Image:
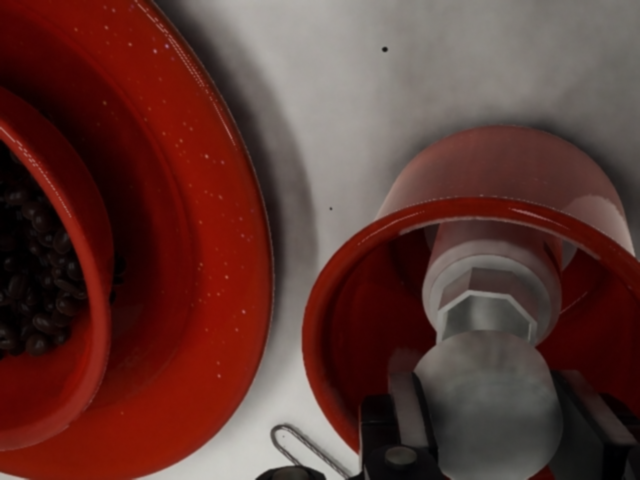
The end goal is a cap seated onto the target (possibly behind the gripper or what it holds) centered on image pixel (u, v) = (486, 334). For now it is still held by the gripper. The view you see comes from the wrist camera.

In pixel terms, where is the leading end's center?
[479, 391]

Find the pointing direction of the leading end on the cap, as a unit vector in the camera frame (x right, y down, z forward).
[0.02, -0.39, 0.92]

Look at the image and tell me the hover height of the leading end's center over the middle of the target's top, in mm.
24.3 mm

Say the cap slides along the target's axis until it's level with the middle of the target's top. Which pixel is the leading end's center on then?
[487, 333]

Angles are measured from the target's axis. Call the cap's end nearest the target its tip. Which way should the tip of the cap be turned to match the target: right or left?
Right

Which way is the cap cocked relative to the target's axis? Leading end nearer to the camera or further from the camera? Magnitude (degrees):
Further, 4°
